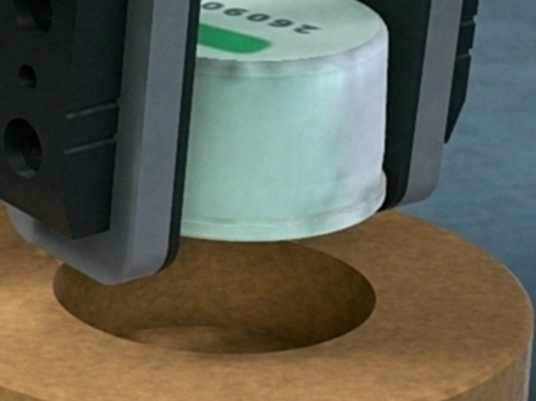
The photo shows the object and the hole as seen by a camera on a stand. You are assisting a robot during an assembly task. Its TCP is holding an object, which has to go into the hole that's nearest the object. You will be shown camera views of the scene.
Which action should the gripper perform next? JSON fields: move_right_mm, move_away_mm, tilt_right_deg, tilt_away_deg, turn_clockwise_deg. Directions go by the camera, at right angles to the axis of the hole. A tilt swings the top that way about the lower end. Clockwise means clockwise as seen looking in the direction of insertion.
{"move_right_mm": -1.6, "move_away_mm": 2.4, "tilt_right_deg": 0, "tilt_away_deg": -1, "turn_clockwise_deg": 0}
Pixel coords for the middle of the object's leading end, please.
(233, 189)
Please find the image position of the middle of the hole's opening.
(214, 290)
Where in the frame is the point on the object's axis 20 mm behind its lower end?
(242, 19)
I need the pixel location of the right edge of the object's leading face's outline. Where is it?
(385, 196)
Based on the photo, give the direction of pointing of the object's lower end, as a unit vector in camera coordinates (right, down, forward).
[-0.05, 0.94, 0.33]
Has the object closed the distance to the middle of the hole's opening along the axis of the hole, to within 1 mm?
No
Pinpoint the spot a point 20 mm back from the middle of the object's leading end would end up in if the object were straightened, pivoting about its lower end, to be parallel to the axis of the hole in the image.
(243, 19)
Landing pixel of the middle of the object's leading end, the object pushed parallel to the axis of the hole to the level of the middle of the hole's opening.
(227, 298)
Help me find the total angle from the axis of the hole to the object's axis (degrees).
0.6 degrees
